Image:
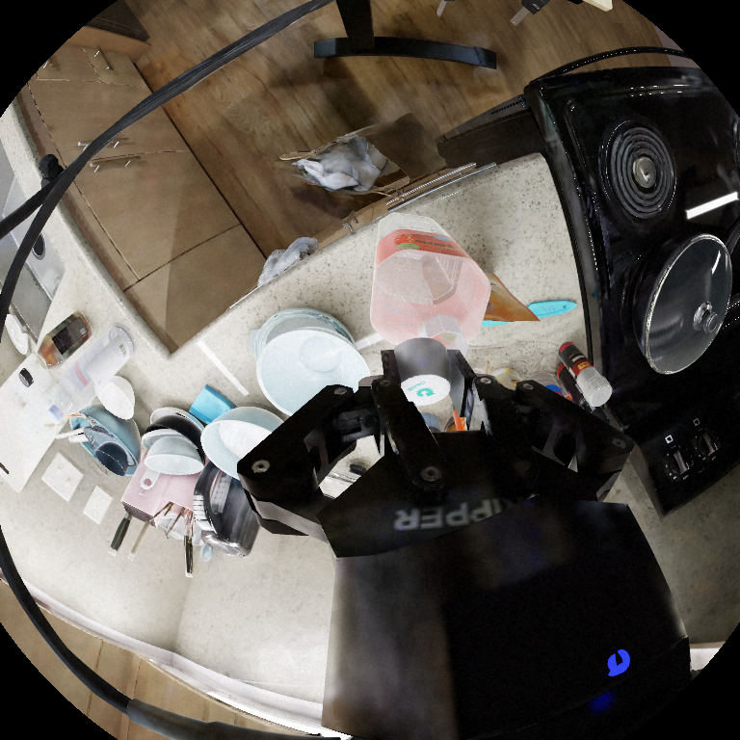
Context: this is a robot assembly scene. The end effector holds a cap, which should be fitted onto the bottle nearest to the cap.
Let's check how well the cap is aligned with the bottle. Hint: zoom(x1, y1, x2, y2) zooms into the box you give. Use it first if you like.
zoom(340, 260, 500, 420)
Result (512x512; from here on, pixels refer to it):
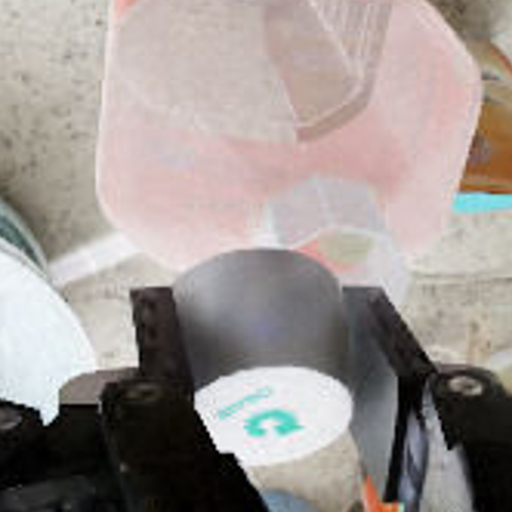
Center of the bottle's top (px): (338, 287)
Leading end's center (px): (251, 310)
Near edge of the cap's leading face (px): (231, 249)
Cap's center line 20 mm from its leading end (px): (264, 403)
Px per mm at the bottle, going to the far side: 4.5
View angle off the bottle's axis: 35°
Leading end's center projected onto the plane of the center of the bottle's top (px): (248, 293)
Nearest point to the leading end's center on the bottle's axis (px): (343, 303)
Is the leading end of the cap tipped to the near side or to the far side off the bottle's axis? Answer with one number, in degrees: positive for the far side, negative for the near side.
-16
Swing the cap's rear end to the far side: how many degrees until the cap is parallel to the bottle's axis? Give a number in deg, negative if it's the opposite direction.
-16
